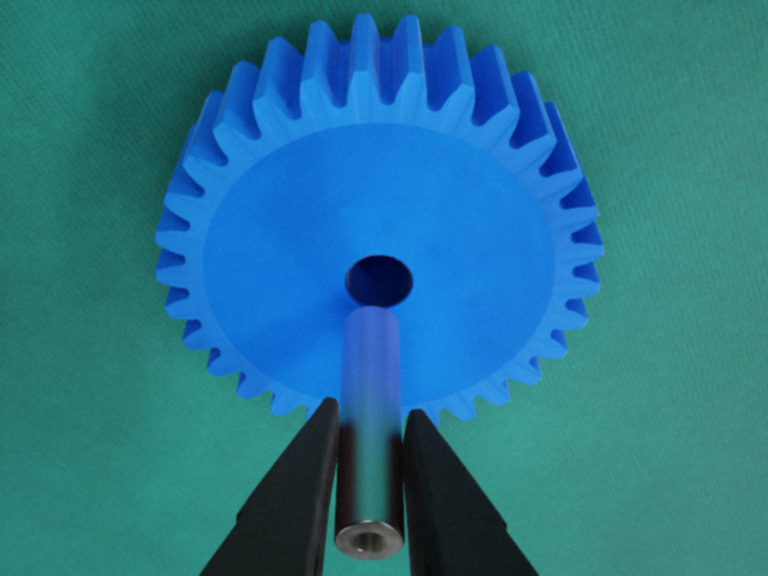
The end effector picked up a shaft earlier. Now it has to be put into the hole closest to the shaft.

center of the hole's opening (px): (379, 282)
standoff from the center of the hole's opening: 6.8 mm

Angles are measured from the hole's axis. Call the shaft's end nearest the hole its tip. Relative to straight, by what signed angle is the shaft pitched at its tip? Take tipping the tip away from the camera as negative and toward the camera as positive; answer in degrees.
+4°

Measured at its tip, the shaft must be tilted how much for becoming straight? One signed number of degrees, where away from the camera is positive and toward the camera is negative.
+4°
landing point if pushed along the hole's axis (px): (371, 305)

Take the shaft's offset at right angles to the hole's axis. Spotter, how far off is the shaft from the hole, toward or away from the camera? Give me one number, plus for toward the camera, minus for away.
-6.4 mm

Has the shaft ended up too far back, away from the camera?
Yes
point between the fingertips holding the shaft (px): (369, 454)
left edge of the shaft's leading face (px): (343, 325)
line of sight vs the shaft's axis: 44°

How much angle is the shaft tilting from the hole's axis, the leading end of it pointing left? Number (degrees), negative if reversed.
0
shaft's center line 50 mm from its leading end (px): (369, 525)

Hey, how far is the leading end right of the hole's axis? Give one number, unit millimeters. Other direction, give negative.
-1.7
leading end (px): (371, 325)
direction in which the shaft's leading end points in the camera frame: [-0.01, -0.66, 0.75]
